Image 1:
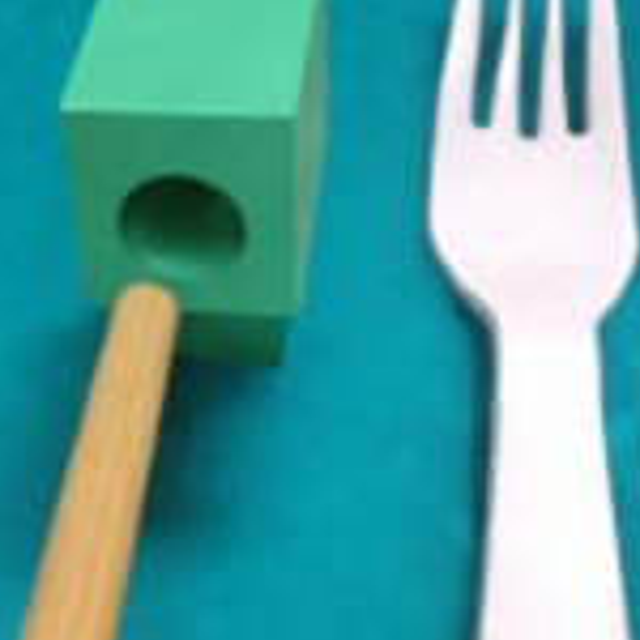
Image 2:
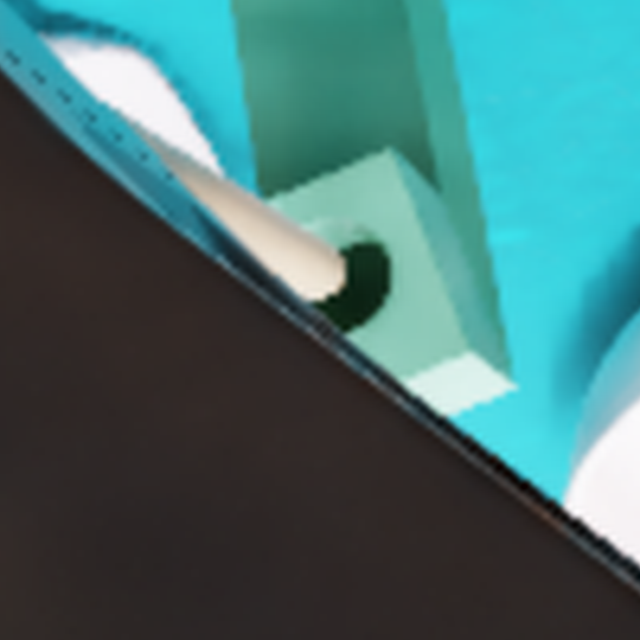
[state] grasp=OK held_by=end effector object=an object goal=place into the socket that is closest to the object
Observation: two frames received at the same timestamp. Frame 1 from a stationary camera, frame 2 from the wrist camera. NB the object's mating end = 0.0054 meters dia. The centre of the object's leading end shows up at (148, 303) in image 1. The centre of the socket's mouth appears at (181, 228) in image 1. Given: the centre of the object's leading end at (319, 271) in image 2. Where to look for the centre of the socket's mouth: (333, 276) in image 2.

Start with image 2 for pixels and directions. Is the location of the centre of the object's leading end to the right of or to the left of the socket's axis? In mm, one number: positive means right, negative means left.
1
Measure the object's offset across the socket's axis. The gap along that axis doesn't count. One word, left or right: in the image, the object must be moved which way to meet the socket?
left
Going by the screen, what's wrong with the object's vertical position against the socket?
It's low
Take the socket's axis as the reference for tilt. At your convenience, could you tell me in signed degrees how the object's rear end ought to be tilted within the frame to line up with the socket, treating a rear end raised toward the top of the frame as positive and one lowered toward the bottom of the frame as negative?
+2°
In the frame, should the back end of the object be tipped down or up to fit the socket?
up
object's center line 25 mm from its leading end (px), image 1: (92, 537)
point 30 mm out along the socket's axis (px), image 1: (116, 489)
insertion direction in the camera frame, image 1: [0.22, -0.64, 0.74]
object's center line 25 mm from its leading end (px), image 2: (252, 236)
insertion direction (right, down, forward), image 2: [0.24, 0.24, 0.94]
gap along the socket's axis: 12 mm
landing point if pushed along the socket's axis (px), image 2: (347, 291)
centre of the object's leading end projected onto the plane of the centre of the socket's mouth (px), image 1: (172, 210)
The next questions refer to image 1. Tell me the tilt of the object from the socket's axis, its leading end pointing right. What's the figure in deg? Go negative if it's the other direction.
-1
